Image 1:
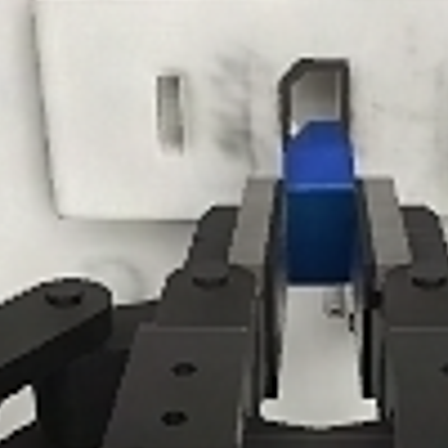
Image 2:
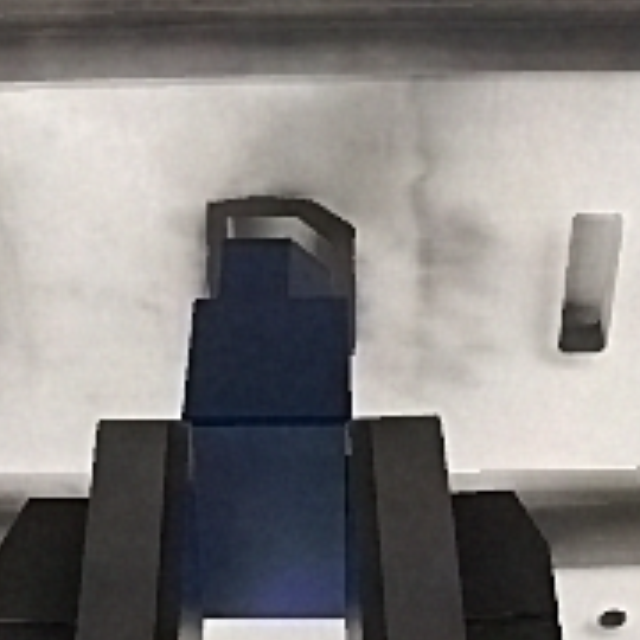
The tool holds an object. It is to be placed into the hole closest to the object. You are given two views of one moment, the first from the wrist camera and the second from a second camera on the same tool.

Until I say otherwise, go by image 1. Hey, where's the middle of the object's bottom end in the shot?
[316, 160]

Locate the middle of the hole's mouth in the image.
[314, 114]

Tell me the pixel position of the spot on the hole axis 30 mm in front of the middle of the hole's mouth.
[317, 183]

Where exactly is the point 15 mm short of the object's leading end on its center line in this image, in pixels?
[318, 204]

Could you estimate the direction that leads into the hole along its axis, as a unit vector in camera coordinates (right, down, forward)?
[0.00, -0.36, 0.93]

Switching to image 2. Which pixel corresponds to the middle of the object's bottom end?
[278, 322]

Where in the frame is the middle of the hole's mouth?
[282, 294]

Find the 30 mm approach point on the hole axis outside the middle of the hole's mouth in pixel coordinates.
[278, 540]

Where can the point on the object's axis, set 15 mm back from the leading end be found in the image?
[274, 435]

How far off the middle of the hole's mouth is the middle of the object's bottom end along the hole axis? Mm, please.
10 mm

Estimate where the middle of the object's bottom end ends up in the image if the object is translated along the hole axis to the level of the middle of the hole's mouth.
[279, 249]

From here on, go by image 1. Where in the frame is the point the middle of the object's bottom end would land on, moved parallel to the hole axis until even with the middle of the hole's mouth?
[315, 138]

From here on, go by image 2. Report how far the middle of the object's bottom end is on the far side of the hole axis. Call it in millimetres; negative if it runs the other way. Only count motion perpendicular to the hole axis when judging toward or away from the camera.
-5

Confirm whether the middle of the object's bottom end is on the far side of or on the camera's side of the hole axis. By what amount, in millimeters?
5 mm to the camera's side

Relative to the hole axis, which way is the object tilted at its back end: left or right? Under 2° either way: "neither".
neither

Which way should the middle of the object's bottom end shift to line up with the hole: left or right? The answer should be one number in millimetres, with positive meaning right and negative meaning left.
0

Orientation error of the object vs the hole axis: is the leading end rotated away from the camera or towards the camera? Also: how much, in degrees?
5° away

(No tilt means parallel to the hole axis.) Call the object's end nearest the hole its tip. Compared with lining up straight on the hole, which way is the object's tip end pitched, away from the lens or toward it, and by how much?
Away from the lens, 5°
